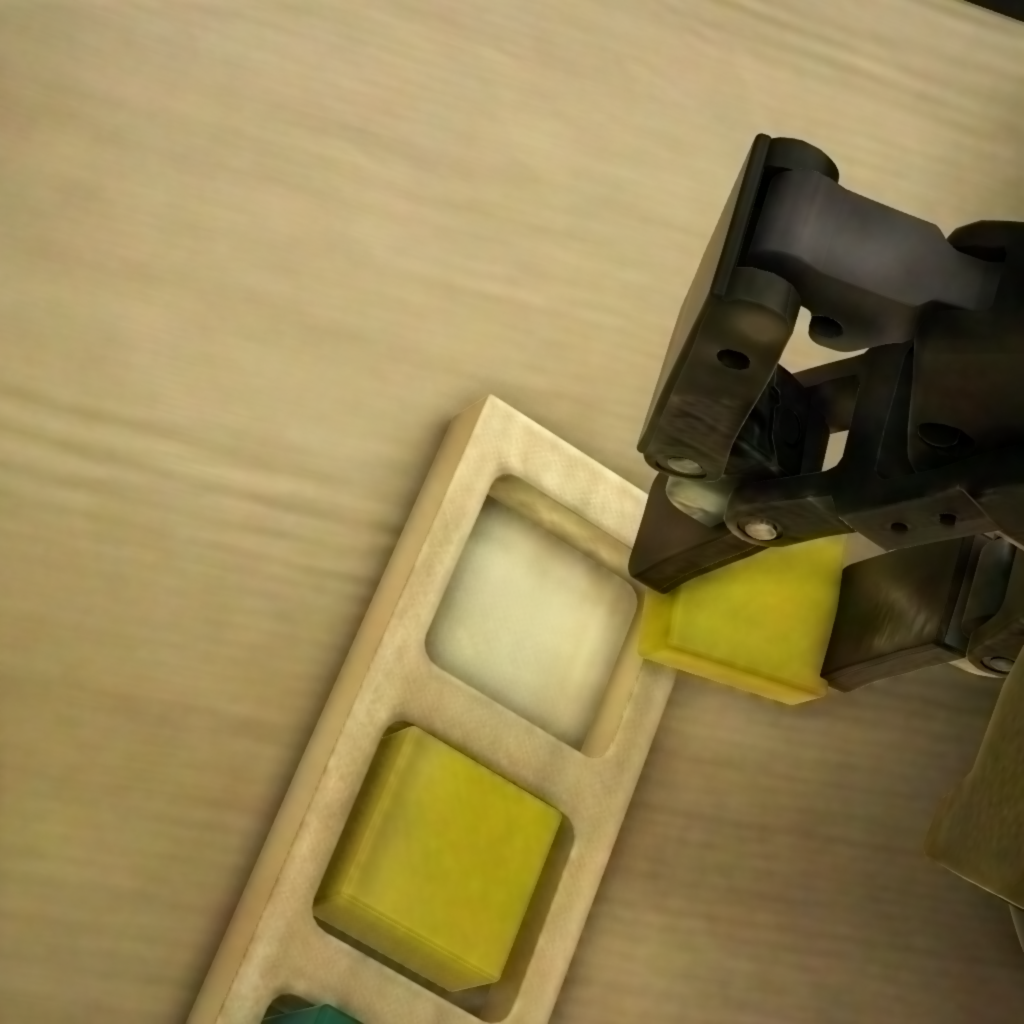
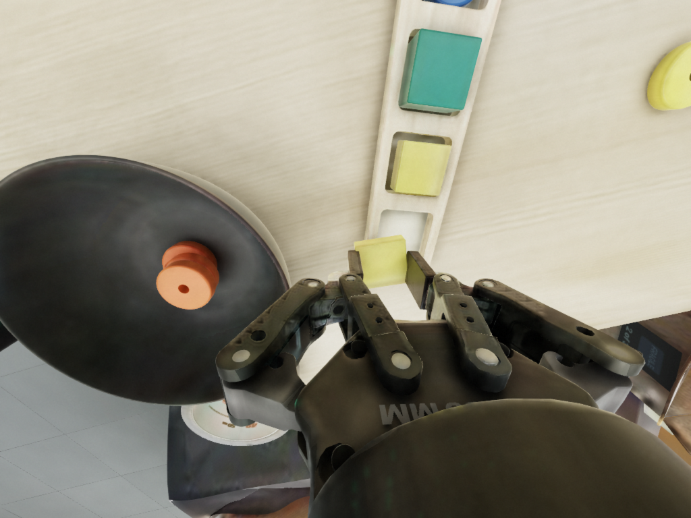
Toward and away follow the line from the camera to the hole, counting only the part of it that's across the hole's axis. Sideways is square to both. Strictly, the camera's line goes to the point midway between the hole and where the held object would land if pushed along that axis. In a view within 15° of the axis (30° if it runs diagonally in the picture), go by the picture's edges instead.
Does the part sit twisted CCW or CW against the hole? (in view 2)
It sits twisted 14° CCW.

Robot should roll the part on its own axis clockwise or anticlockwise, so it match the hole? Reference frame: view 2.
clockwise

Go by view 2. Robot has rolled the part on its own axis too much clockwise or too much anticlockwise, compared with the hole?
anticlockwise

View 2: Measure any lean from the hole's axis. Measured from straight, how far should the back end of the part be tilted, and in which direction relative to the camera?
2°, away from the camera

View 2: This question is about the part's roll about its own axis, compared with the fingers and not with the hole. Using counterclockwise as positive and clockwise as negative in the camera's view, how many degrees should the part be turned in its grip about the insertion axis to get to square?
-10°

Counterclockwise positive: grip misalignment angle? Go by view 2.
+10°

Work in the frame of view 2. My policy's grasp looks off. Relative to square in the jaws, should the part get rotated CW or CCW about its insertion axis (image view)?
CW

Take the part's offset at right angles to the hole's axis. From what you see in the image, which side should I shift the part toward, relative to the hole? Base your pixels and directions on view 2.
The right
